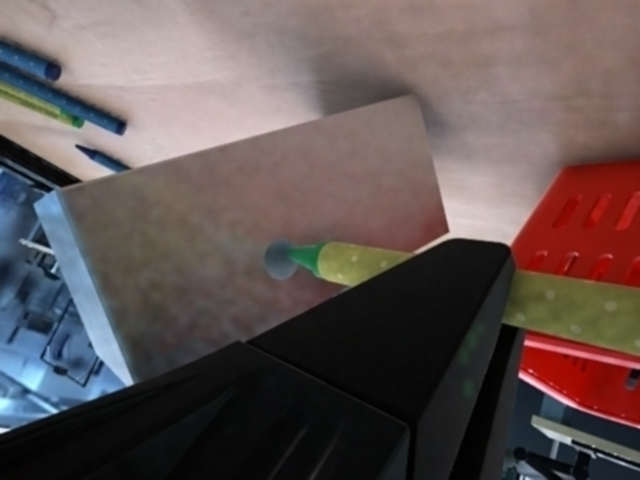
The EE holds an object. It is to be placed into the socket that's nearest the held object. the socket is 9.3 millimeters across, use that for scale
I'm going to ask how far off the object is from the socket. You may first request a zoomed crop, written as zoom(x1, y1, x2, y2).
zoom(220, 180, 380, 340)
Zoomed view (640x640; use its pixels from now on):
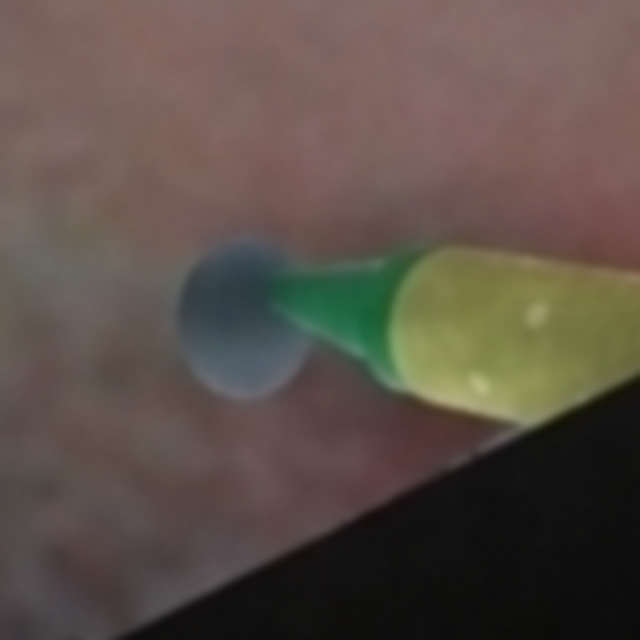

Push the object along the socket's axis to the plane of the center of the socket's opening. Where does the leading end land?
[250, 289]

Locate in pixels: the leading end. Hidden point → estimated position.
[277, 290]

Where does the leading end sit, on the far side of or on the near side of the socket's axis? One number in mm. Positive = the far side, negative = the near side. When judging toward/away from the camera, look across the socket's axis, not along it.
0.0

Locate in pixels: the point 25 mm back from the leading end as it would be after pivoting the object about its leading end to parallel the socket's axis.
[565, 305]

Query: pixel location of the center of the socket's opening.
[247, 317]

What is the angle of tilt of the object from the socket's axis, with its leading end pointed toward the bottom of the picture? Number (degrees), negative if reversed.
-5

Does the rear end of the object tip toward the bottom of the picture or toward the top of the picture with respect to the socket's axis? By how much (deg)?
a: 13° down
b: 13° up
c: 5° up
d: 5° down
d

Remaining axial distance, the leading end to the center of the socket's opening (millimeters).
3.0 mm

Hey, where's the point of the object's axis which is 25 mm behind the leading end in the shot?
[610, 356]

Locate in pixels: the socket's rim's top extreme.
[253, 237]

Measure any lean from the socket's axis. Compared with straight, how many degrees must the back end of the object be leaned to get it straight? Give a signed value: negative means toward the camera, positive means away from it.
-7°

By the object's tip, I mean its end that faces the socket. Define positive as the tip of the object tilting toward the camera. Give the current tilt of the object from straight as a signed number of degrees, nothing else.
7
